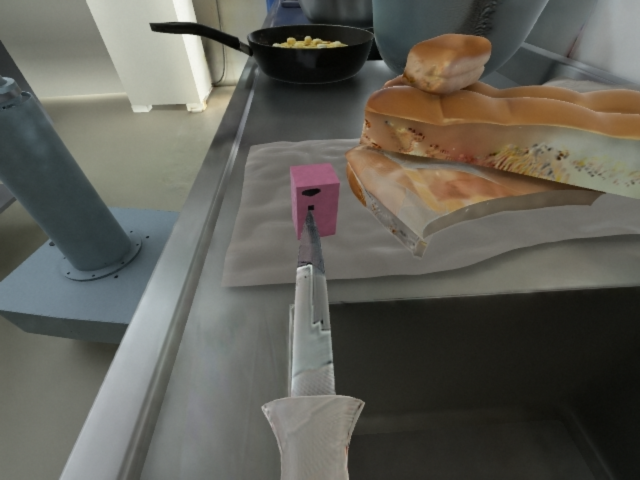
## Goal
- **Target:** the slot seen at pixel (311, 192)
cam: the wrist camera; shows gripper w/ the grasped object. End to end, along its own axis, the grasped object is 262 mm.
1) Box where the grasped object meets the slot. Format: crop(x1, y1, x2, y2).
crop(260, 150, 360, 250)
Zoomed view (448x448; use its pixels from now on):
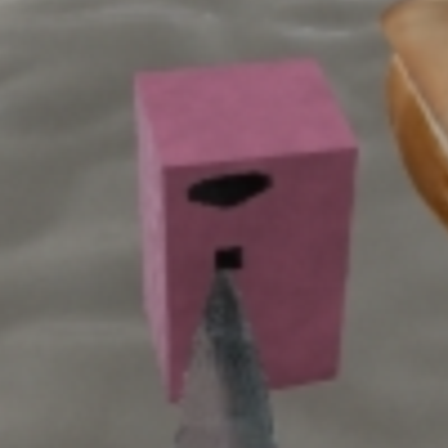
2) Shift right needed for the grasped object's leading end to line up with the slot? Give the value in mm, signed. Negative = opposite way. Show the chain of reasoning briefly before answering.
Leading end at (223, 273), slot at (229, 191)
Gap along the axis ≈ 18.5 mm
Pushed straight in, it lands at (203, 212)
Its miss has a component of 31.9 px left
Scale that way ≈ 5.45 px/mm
Offset = 31.9 / 5.45 = 5.9 mm
Answer: 5.9
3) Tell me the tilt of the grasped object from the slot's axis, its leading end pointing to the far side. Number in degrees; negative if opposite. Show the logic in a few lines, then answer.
If it were straight, the grasped object would be seen about 40° from end-on
It's seen about 34° from end-on
Its back end leans 40 - 34 = 6° to the near side, so its leading end points to the far side
Answer: 6
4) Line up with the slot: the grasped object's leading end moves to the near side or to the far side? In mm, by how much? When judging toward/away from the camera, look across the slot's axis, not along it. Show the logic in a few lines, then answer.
Leading end at (223, 273), slot at (229, 191)
Gap along the axis ≈ 18.5 mm
Pushed straight in, it lands at (203, 212)
Its miss has a component of 11.3 px to the far side
Scale that way ≈ 4.43 px/mm
Offset = 11.3 / 4.43 = 2.6 mm
Answer: near side, 2.6 mm
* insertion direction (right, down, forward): [-0.22, -0.68, 0.70]
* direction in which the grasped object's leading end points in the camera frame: [-0.04, -0.64, 0.76]
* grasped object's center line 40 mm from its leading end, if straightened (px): (274, 433)
